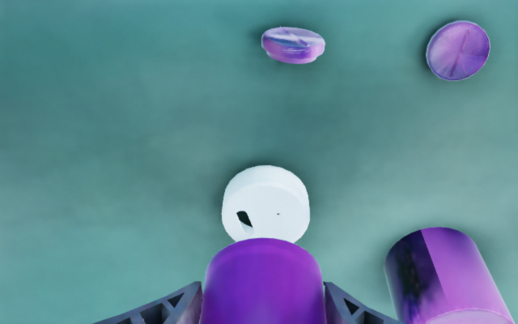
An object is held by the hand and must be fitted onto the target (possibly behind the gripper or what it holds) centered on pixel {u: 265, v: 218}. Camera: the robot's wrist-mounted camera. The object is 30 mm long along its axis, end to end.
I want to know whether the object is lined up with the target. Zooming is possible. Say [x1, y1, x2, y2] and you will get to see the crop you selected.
[190, 104, 410, 324]
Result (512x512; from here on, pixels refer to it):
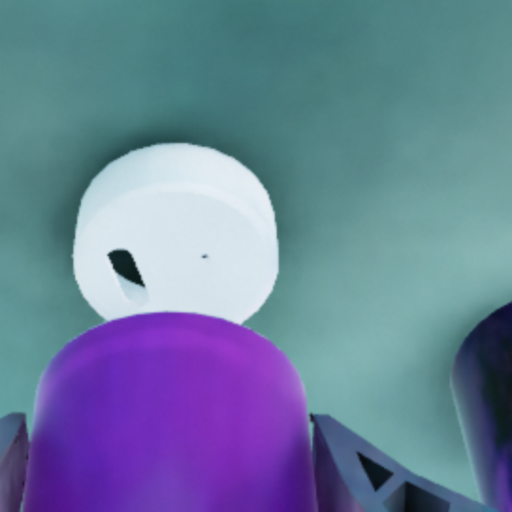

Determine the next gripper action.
Swing the object's back end 5° towards the camera, pivoting on its leading end. Move the object 4.1 mm towards the camera. Then guide it straight on.

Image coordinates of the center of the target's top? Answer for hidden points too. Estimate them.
[176, 267]

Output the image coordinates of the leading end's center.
[170, 404]

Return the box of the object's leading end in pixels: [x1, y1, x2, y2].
[36, 309, 304, 487]

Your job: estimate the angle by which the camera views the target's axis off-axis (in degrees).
38

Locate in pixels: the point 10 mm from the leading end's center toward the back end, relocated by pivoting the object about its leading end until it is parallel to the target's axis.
[169, 480]

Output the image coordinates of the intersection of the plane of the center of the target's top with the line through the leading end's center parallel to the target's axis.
[172, 295]
